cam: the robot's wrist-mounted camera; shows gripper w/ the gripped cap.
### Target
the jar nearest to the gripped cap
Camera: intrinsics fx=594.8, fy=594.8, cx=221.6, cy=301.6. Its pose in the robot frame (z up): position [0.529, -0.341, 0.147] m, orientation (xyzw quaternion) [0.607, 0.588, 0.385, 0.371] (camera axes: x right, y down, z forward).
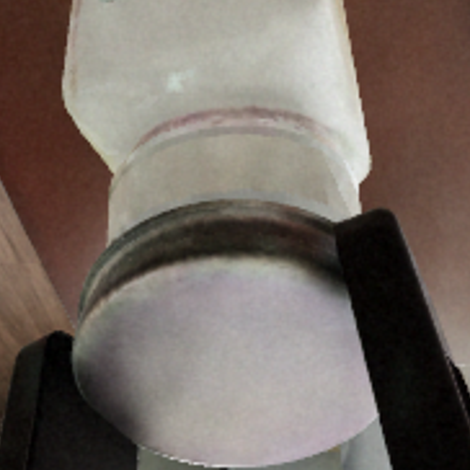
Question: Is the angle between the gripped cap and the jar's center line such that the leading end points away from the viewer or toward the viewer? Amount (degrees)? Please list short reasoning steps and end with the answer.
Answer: If it were straight, the gripped cap would be seen about 67° from end-on
It's seen about 47° from end-on
Its rear end leans 67 - 47 = 20° toward the viewer, so its leading end points away from the viewer
Answer: Away, 20 degrees
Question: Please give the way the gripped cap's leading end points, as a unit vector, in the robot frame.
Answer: [0.35, 0.05, -0.94]
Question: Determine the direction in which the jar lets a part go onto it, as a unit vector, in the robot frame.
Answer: [0.00, 0.00, -1.00]
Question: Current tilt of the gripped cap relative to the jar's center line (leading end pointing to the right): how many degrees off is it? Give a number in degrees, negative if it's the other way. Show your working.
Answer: Leading end at (236, 326)
10 mm back along its center line: (235, 381)
If it were straight, that would be at (239, 393)
The difference has a component of 3.1 px to the left
At about 7.45 px/mm, that's 3.1 / 7.45 = 0.4 mm
Its rear end leans asin(0.4 / 10) = 2° that way, so its leading end points to the right
Answer: 2
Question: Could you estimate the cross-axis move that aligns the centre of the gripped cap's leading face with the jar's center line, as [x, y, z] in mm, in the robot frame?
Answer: [0.3, 0.3, 0.0]
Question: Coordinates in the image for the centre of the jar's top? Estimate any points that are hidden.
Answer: (235, 266)
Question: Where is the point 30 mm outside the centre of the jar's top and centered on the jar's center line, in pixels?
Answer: (245, 469)
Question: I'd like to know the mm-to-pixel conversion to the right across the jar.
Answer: 6.6
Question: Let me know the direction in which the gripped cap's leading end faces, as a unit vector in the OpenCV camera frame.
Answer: [0.03, -0.70, 0.71]
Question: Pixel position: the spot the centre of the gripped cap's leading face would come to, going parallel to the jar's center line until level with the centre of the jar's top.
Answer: (233, 265)
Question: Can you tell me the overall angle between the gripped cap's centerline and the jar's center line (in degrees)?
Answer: 20 degrees
